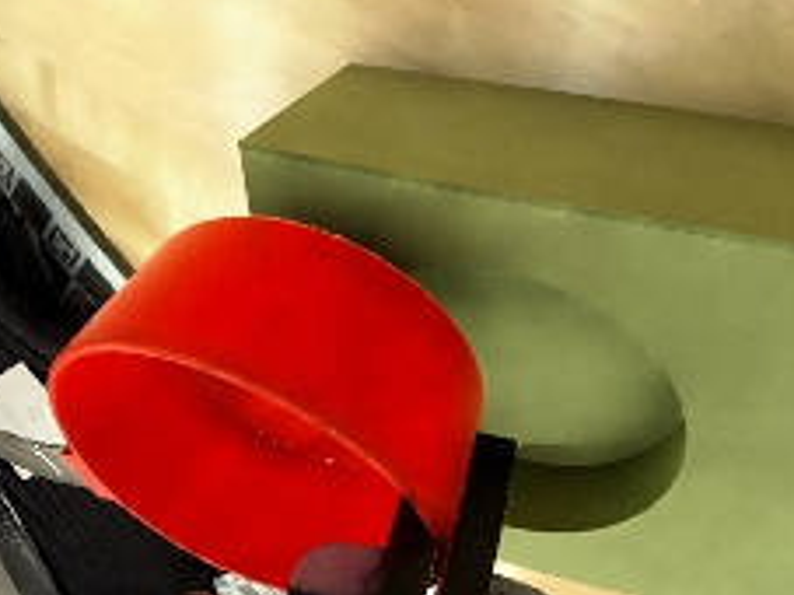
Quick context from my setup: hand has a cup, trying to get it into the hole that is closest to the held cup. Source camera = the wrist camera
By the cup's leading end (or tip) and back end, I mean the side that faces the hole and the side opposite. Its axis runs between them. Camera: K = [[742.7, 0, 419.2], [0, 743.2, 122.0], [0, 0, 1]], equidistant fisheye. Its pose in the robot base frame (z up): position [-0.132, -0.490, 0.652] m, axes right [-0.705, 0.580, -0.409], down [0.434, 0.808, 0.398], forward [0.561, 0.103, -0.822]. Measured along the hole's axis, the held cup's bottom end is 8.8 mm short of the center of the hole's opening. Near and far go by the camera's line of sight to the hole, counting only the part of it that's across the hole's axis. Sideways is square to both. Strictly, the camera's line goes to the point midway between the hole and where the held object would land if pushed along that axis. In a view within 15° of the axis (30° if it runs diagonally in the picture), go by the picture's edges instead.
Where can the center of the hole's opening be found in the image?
(500, 420)
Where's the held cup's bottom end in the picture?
(308, 355)
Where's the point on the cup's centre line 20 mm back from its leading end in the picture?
(266, 433)
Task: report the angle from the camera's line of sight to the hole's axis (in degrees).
50
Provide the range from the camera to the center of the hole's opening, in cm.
14.9 cm
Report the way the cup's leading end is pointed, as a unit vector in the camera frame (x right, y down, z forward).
[0.27, -0.49, 0.83]
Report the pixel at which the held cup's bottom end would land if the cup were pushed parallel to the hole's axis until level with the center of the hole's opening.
(331, 328)
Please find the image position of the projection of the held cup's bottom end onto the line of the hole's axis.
(484, 451)
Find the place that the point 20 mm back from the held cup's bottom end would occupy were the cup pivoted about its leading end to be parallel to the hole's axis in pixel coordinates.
(251, 423)
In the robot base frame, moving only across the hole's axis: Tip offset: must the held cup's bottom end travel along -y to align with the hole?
No
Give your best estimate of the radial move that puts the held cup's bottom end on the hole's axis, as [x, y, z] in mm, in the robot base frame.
[-21.4, 31.8, 0.0]
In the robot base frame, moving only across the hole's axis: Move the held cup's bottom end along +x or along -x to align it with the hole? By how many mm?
21.4 mm -x
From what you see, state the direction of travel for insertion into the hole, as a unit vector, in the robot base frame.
[0.00, 0.00, -1.00]
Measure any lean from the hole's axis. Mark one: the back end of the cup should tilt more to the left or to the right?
left
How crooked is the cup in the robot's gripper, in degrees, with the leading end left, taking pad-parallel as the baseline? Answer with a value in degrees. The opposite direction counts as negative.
-3
